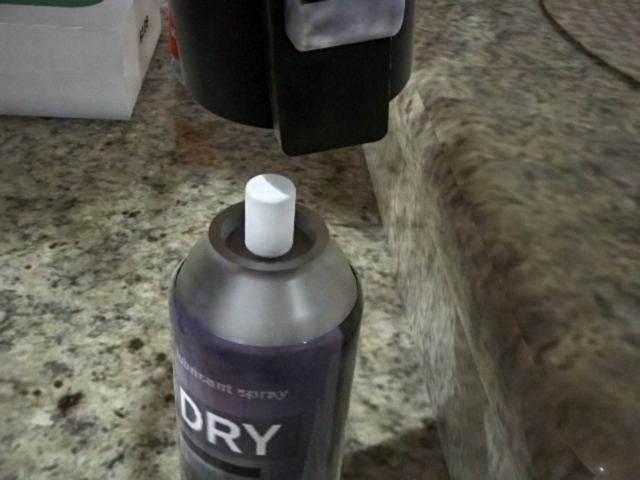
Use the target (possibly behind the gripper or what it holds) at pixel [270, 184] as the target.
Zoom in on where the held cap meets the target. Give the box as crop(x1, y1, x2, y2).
crop(150, 0, 490, 340)
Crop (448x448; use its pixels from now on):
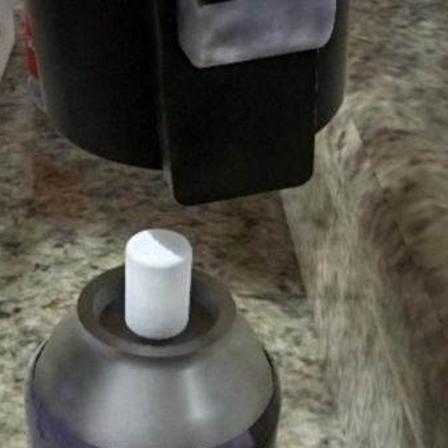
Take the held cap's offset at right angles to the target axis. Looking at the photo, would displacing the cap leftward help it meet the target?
Yes
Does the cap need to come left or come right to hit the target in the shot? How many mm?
Left, 4.9 mm
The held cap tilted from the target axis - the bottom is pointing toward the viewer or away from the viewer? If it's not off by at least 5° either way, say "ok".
Away
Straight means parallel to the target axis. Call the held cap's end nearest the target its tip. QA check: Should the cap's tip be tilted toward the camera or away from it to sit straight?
The tip should be tilted 6.6° toward the camera.
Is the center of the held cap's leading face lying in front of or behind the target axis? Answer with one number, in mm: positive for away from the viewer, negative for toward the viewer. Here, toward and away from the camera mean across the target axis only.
+8.6
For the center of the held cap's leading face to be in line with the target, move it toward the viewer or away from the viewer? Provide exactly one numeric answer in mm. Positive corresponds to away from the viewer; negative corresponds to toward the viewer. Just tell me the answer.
-8.6
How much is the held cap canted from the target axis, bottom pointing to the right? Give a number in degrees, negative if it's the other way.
+5.9
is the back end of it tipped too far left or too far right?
left
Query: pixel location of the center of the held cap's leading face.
(194, 84)
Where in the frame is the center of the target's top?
(159, 243)
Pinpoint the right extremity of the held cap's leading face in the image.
(345, 79)
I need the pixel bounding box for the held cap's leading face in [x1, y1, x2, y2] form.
[43, 13, 345, 171]
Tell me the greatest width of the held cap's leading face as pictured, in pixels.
302
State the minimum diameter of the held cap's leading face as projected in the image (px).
157
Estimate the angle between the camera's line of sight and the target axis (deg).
57.1
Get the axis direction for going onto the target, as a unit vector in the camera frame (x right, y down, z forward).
[-0.07, 0.80, 0.60]
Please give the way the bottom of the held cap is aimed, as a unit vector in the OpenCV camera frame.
[0.03, 0.72, 0.69]
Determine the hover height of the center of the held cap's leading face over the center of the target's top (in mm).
27.0
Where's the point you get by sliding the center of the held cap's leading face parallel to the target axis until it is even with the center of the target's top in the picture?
(187, 219)
